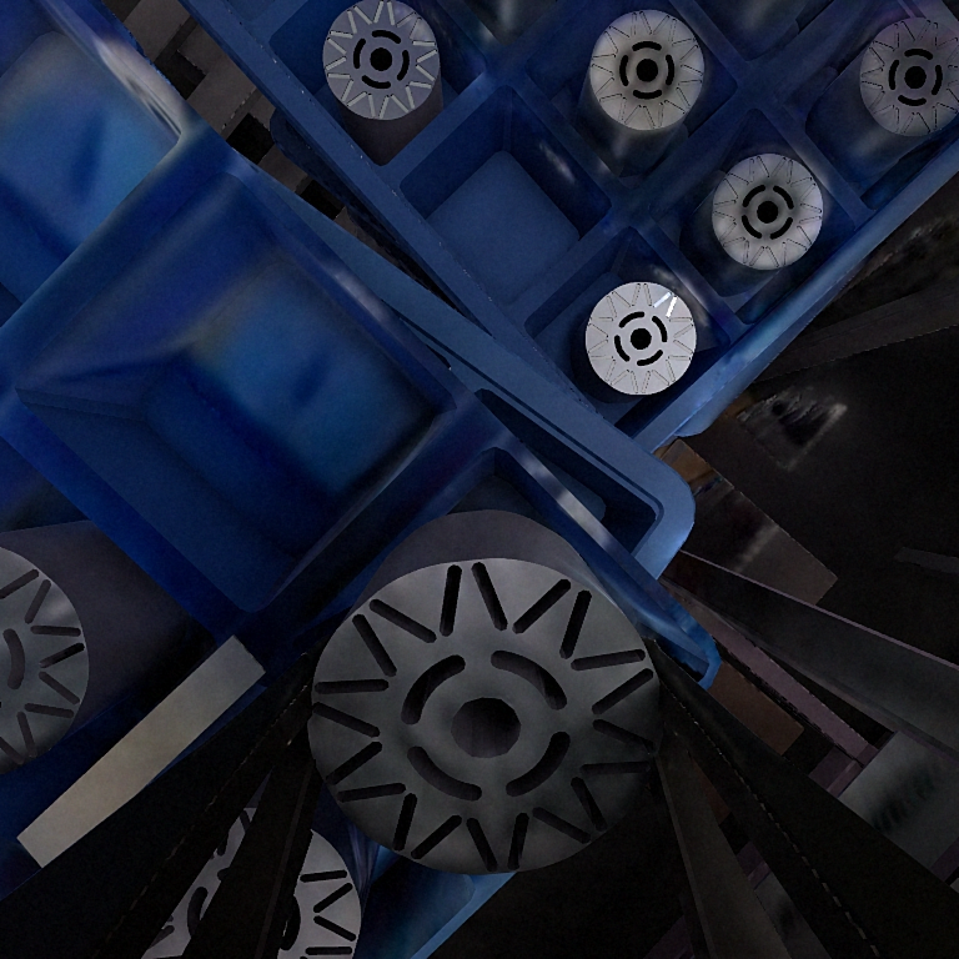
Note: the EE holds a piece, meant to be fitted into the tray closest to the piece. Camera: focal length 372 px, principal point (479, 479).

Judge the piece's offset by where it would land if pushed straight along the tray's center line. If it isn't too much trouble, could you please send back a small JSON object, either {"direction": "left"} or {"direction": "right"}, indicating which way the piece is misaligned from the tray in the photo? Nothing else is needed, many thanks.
{"direction": "left"}
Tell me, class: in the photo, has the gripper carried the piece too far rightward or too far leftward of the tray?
It has carried it too far leftward.
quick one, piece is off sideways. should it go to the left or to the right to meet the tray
to the right
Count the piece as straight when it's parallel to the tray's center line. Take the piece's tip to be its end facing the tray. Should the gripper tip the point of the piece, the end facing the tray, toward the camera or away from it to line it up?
Away from it
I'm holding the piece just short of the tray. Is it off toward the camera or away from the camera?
It's off toward the camera.
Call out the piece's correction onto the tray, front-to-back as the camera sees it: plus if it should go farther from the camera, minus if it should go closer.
+15.0 mm
